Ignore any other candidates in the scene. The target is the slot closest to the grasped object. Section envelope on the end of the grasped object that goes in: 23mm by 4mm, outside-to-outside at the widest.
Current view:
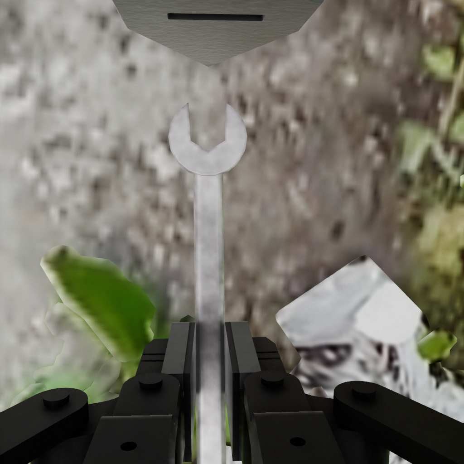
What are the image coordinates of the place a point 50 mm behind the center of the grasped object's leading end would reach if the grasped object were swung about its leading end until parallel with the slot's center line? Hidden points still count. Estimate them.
(208, 270)
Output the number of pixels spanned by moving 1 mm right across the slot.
3.8
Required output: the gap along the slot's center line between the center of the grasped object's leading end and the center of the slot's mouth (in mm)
21.2 mm
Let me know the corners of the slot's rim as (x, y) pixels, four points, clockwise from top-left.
(166, 13), (265, 14), (262, 21), (168, 19)
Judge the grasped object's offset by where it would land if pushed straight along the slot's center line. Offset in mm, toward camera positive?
-12.2 mm
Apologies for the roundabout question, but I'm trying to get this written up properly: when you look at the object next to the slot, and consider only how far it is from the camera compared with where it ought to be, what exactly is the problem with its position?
It's too far from the camera
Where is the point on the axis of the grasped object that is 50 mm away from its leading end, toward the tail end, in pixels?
(209, 273)
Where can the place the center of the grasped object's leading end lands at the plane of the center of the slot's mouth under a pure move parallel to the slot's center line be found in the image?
(206, 27)
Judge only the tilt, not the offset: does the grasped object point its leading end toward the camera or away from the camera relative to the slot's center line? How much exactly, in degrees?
away, 7.3°
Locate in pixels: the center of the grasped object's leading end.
(207, 103)
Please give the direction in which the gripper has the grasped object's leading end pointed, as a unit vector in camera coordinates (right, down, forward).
[-0.01, -1.00, -0.02]
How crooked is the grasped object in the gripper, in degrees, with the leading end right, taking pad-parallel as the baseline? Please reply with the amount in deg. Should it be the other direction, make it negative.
-0.1
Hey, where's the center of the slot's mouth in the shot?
(215, 17)
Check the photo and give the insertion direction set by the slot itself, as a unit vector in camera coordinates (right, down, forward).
[0.00, -0.99, -0.15]
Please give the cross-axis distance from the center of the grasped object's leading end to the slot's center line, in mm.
12.4 mm
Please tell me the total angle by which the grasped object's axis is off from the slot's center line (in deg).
7.3°
